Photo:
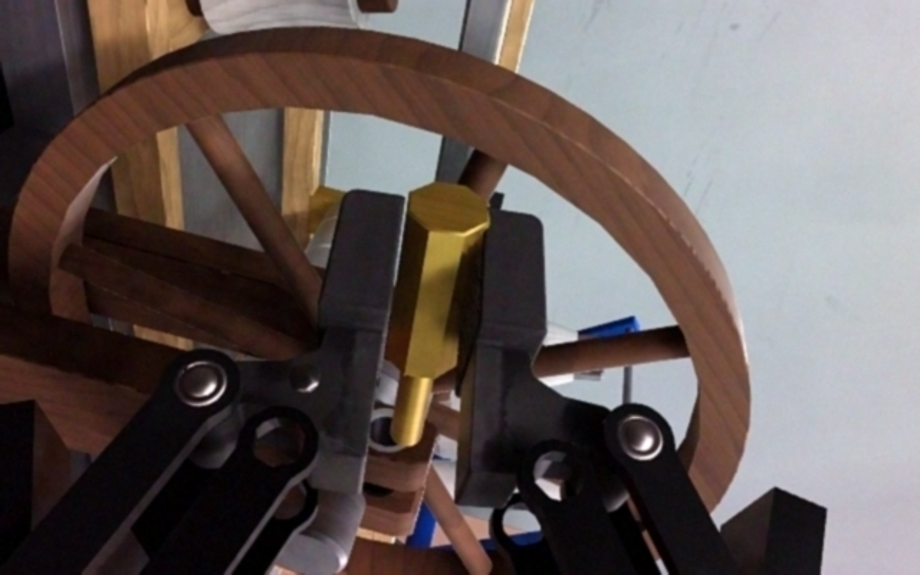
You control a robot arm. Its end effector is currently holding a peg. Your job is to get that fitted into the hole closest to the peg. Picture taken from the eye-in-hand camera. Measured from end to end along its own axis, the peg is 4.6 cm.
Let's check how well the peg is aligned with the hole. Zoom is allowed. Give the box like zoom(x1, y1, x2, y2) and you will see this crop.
zoom(280, 260, 510, 490)
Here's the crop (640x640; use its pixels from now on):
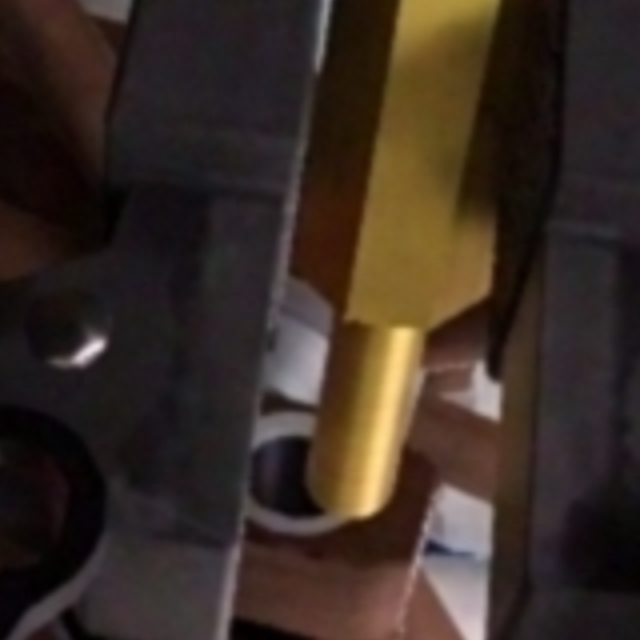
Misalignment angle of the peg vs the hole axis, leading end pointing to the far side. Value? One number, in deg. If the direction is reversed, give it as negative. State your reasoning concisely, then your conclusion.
If it were straight, the peg would be seen about 38° from end-on
It's seen about 37° from end-on
Its tail end leans 38 - 37 = 1° to the near side, so its leading end points to the far side
Final answer: +1
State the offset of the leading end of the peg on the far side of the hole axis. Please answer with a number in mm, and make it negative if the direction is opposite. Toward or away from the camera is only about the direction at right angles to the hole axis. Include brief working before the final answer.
Leading end at (347, 490), hole at (297, 473)
Gap along the axis ≈ 3.2 mm
Pushed straight in, it lands at (342, 524)
Its miss has a component of 45.3 px to the near side
Scale that way ≈ 13.68 px/mm
Offset = 45.3 / 13.68 = 3.3 mm
Final answer: -3.3
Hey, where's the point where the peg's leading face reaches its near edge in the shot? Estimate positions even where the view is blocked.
(342, 526)
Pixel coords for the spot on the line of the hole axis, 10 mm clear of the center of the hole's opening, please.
(311, 360)
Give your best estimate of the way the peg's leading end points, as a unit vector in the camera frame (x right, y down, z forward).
[-0.16, 0.73, 0.67]
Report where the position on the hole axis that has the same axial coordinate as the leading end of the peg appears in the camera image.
(301, 438)
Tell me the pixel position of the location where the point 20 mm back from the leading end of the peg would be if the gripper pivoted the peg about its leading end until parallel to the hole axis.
(385, 246)
